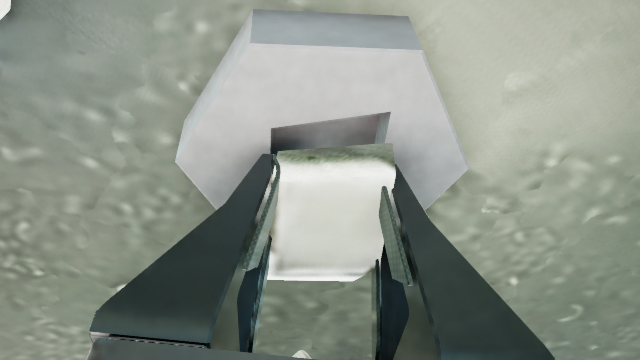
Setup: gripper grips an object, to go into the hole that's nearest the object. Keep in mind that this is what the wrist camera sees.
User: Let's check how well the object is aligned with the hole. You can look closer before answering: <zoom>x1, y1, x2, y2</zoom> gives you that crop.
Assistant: <zoom>190, 100, 410, 320</zoom>
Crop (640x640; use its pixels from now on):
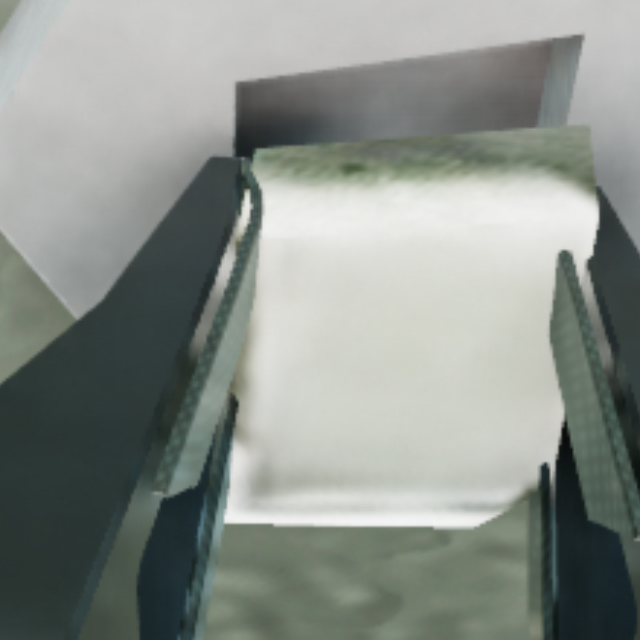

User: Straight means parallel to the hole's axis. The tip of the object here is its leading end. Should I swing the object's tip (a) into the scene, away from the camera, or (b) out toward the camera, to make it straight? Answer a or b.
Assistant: b

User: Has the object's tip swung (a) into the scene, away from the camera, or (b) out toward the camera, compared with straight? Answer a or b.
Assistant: a

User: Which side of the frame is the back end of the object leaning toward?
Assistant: Left
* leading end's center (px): (405, 268)
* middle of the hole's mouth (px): (395, 191)
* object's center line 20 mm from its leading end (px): (396, 393)
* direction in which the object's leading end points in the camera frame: [0.06, -0.58, 0.81]
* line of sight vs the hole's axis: 39°
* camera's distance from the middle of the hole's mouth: 17.8 cm
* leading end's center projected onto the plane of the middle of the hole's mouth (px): (397, 193)
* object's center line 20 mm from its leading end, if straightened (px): (420, 406)
